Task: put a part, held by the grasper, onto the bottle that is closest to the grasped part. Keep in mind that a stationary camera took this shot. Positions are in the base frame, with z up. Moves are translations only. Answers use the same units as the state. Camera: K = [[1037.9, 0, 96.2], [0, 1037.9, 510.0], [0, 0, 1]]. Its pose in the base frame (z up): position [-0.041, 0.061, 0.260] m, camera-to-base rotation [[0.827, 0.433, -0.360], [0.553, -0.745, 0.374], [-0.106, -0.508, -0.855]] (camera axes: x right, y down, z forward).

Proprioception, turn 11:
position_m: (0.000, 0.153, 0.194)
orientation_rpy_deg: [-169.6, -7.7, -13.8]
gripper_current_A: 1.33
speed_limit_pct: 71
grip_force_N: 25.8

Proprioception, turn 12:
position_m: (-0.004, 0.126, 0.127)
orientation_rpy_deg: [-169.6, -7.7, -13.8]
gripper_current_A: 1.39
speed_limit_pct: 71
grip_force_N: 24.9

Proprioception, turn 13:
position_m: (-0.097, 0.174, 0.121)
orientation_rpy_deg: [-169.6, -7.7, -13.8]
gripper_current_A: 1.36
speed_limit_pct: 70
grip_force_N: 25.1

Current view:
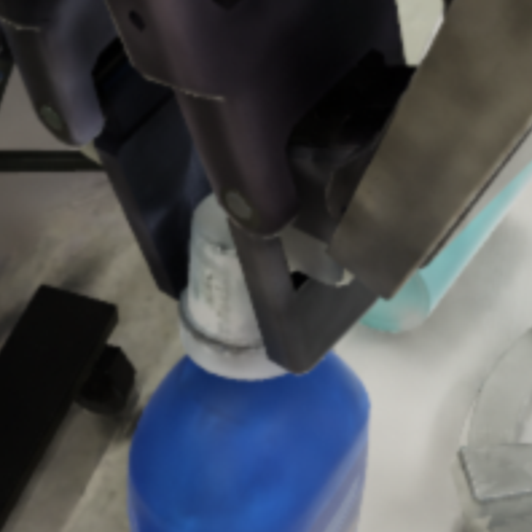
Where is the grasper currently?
(-0.097, 0.174, 0.121)

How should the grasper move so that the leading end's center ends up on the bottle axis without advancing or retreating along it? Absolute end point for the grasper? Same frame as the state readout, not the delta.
(-0.096, 0.168, 0.121)

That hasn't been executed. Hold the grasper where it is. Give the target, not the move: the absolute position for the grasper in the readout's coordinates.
(-0.097, 0.174, 0.121)

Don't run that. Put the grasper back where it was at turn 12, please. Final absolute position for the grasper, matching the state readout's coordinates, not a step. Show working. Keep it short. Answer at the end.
Now at (-0.097, 0.174, 0.121)
Move by (0.093, -0.048, 0.006)
x: -0.097 + 0.093 = -0.004
y: 0.174 - 0.048 = 0.126
z: 0.121 + 0.006 = 0.127
Answer: (-0.004, 0.126, 0.127)
